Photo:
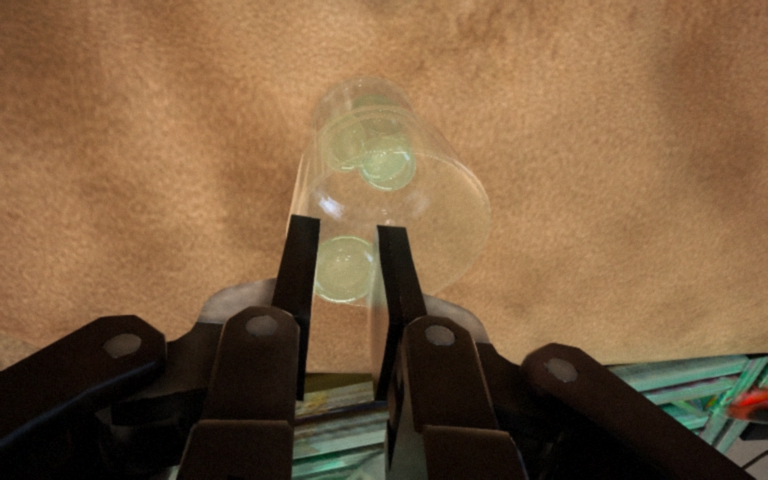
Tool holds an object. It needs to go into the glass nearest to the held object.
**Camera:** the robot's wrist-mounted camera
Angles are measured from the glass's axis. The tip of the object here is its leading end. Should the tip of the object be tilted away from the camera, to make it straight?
No
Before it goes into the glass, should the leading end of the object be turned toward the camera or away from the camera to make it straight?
toward
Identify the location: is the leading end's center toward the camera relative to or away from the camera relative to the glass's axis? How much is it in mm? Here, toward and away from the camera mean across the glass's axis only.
Away, 2.6 mm
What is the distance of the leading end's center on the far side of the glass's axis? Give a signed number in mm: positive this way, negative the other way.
2.6
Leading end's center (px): (343, 262)
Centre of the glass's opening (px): (390, 237)
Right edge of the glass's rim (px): (485, 221)
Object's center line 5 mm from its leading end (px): (344, 273)
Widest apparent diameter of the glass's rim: 195 px
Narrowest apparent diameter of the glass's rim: 146 px
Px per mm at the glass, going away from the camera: 3.0
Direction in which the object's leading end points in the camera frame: [-0.12, -0.50, 0.86]
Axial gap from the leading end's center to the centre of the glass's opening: 3.0 mm
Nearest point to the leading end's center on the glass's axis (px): (392, 245)
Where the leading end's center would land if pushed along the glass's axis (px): (342, 254)
